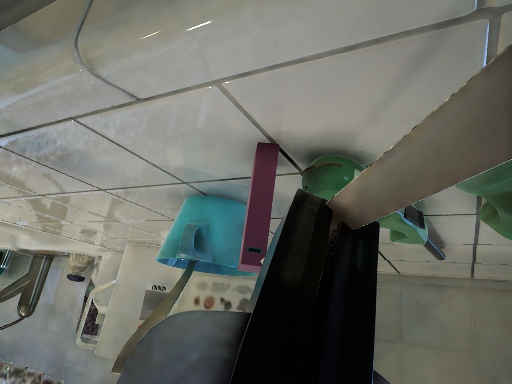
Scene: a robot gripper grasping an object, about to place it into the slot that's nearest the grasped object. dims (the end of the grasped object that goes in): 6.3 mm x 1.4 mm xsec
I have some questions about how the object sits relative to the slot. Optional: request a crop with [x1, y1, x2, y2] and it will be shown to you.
[220, 220, 320, 320]
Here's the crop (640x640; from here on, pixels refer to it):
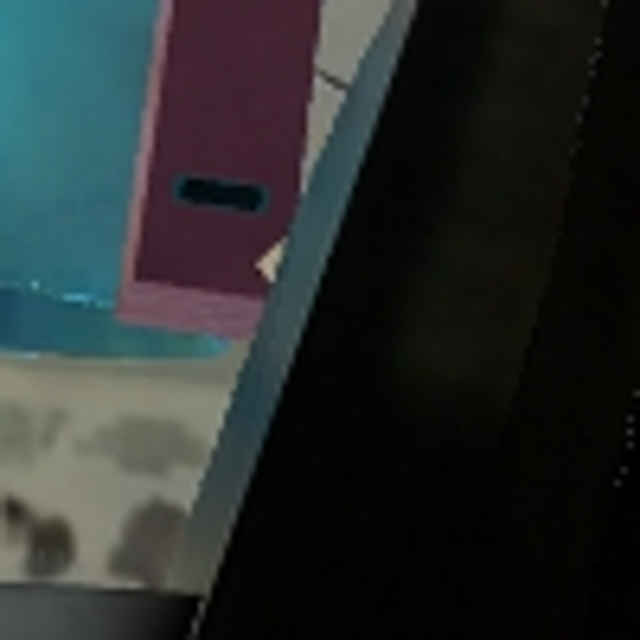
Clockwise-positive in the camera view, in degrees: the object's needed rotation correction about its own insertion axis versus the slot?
-40°
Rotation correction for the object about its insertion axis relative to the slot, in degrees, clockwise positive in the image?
-40
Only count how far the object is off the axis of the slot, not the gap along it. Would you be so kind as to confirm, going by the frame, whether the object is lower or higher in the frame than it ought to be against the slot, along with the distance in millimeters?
Lower, 9 mm
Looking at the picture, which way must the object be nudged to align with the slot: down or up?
Up
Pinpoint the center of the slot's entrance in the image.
(221,194)
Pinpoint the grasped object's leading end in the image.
(287,286)
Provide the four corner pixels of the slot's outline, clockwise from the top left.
(183,176), (261,188), (258,211), (180,199)
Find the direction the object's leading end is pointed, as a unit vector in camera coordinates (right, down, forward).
[-0.07, 0.26, 0.96]
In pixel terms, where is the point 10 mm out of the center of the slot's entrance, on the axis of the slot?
(232,175)
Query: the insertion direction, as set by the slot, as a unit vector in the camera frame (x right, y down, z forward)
[-0.10, 0.31, 0.94]
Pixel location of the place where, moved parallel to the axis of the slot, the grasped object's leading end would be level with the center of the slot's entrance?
(277,296)
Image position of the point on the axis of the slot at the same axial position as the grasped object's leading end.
(229,180)
